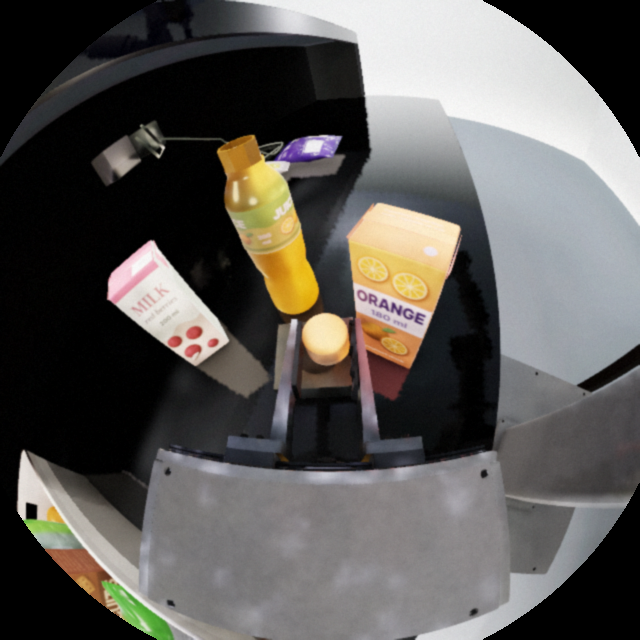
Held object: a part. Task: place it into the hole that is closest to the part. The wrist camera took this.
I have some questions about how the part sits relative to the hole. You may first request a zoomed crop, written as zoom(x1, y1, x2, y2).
zoom(260, 310, 400, 450)
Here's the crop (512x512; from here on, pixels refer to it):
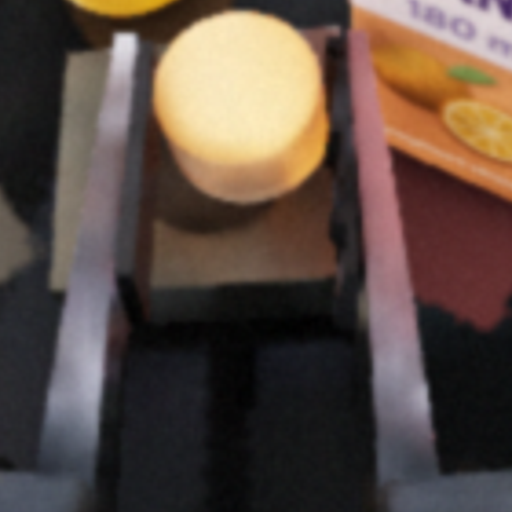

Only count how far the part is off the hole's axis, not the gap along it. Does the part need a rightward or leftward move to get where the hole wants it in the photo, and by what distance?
Leftward, 9.5 mm

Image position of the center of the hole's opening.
(209, 156)

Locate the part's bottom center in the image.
(248, 125)

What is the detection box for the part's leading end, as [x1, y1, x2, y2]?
[170, 54, 329, 202]

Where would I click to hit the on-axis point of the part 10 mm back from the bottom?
(241, 104)

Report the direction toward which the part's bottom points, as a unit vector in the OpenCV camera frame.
[0.16, 0.47, 0.87]

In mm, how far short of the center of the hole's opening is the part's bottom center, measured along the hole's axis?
12.5 mm

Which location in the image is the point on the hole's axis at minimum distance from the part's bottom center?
(198, 130)

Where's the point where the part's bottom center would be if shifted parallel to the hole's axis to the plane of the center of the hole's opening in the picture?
(257, 152)

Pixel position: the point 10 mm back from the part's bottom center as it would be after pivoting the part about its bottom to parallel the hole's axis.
(241, 102)
